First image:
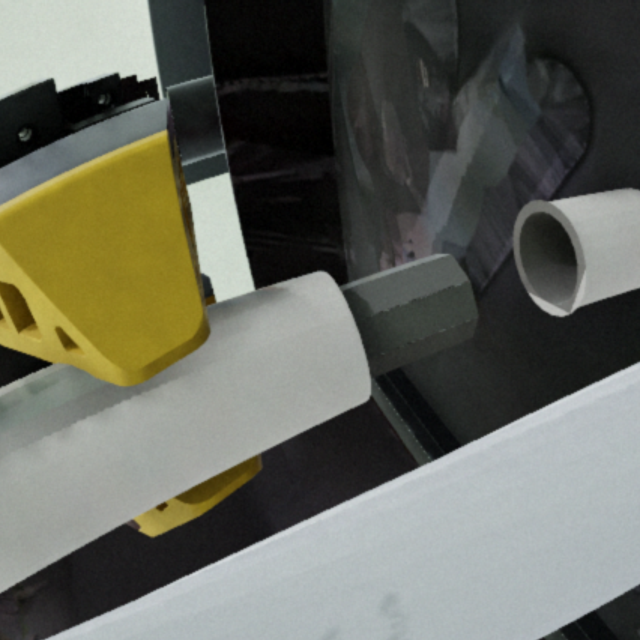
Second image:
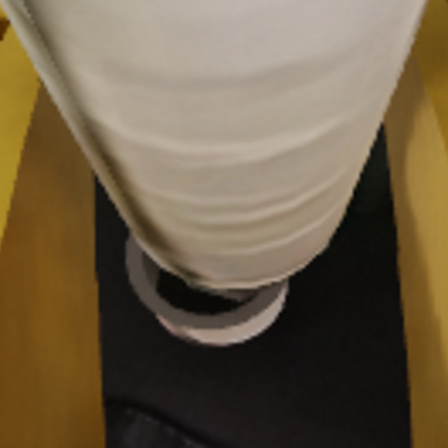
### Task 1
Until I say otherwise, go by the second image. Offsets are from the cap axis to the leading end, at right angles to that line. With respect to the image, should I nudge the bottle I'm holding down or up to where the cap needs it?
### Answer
up
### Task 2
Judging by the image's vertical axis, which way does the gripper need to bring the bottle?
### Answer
Up
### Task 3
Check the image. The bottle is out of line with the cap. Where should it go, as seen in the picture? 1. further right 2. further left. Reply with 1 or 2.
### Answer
2
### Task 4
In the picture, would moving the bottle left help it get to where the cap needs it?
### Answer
Yes
